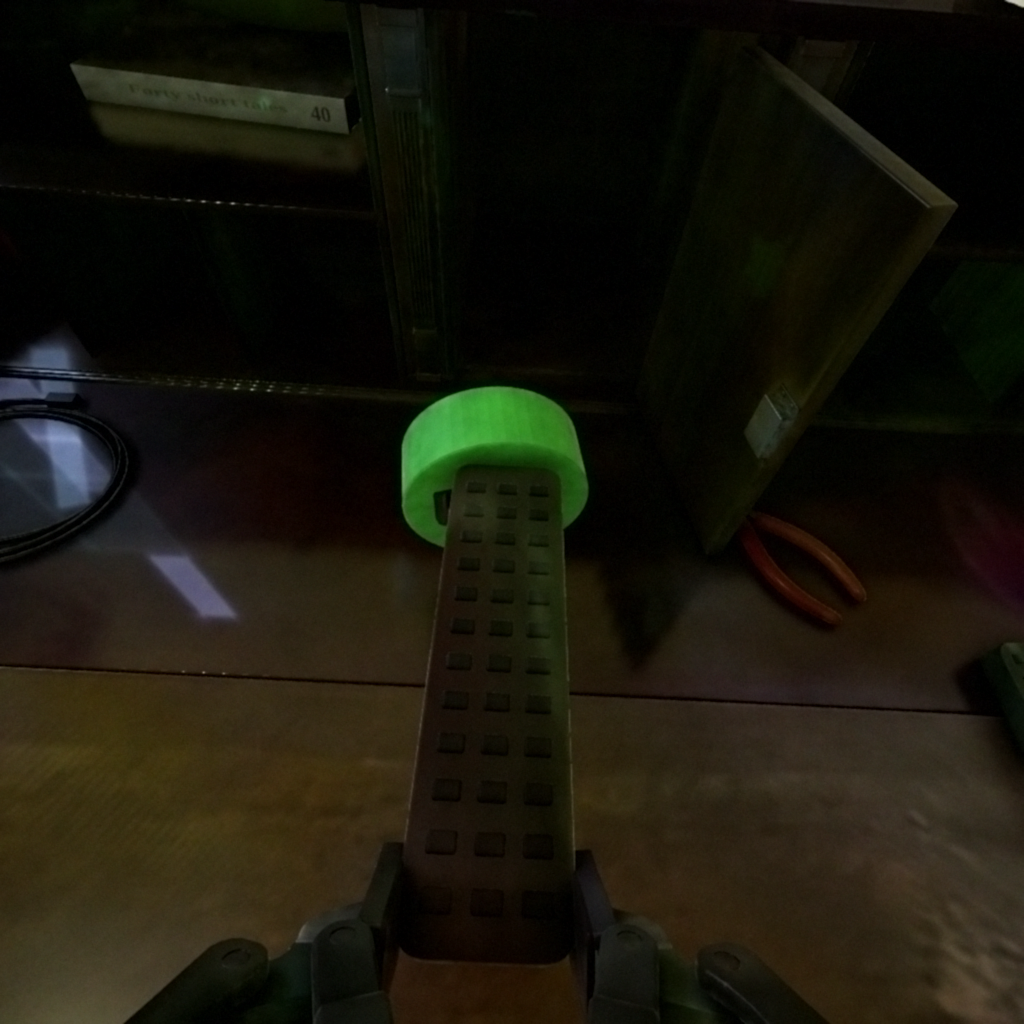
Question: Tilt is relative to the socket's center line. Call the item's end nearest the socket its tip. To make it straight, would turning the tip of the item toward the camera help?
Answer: Yes

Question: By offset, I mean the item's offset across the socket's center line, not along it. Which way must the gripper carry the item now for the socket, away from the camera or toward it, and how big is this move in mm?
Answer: Away from the camera, 25.6 mm.

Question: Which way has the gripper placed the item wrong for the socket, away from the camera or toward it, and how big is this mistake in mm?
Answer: Toward the camera, 25.6 mm.

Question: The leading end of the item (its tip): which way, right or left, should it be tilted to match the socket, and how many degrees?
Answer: Left, 8°

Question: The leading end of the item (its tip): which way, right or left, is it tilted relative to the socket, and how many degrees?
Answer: Right, 8°

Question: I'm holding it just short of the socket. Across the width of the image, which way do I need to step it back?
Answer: To the left.
